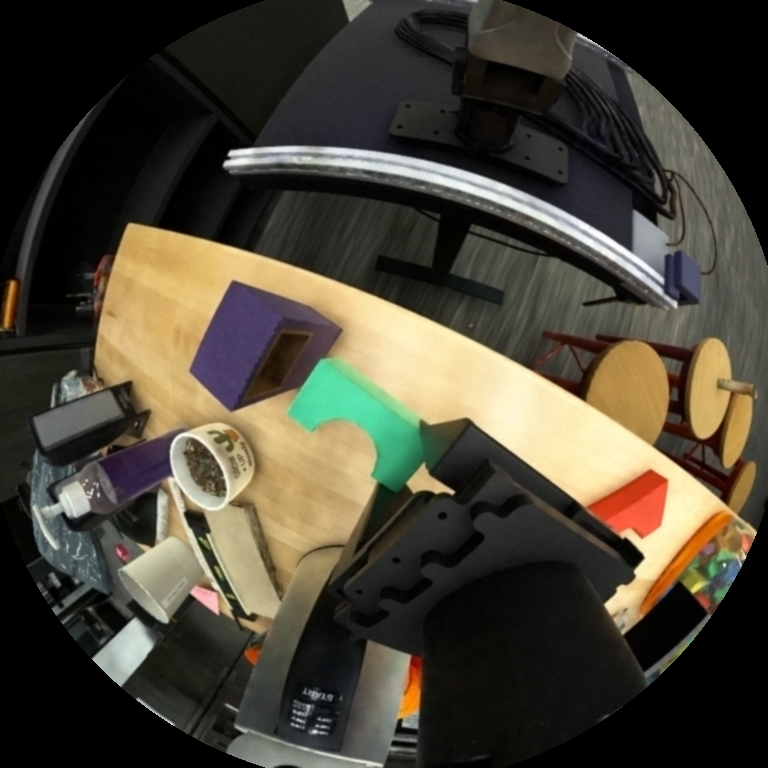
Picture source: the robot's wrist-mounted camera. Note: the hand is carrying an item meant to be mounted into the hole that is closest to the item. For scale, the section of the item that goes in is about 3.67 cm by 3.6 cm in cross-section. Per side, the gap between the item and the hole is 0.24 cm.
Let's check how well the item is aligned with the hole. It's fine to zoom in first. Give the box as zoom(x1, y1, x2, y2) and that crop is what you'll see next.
zoom(190, 310, 430, 550)
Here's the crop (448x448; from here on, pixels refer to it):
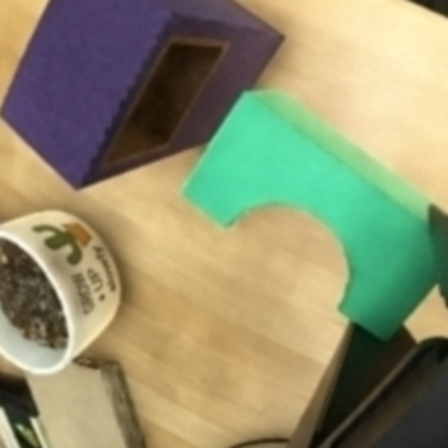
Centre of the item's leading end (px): [231, 136]
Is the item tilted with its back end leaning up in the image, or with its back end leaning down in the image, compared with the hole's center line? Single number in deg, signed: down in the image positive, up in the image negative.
0
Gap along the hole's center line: 23.2 mm
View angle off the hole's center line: 69°
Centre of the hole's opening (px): [168, 100]
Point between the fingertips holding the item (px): [412, 259]
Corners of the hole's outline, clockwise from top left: [171, 43], [225, 47], [167, 143], [104, 163]
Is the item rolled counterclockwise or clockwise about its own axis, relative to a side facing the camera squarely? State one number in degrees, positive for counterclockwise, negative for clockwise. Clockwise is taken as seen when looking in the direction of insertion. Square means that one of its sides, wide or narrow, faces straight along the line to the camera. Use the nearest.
17
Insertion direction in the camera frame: [-0.81, -0.59, 0.01]
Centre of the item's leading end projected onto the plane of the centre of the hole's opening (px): [177, 94]
